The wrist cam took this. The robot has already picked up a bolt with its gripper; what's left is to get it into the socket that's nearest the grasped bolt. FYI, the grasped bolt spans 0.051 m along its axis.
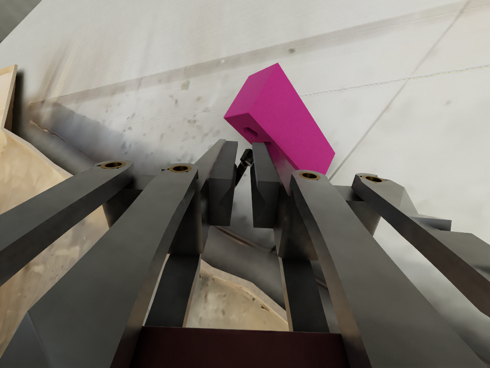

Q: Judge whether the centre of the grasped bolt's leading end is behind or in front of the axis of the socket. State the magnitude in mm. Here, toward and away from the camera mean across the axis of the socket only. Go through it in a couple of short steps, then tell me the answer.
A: Leading end at (251, 152), socket at (250, 132)
Gap along the axis ≈ 12.2 mm
Pushed straight in, it lands at (260, 137)
Its miss has a component of 1.2 px toward the viewer
Scale that way ≈ 0.63 px/mm
Offset = 1.2 / 0.63 = 1.9 mm
Answer: in front, 1.9 mm

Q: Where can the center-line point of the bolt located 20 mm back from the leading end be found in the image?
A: (237, 177)

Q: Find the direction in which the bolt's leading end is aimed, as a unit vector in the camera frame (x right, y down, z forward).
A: [0.46, -0.86, 0.23]

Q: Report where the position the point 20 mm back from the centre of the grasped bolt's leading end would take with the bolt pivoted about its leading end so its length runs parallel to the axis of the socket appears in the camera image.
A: (237, 178)

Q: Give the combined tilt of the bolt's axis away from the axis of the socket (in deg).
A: 3°
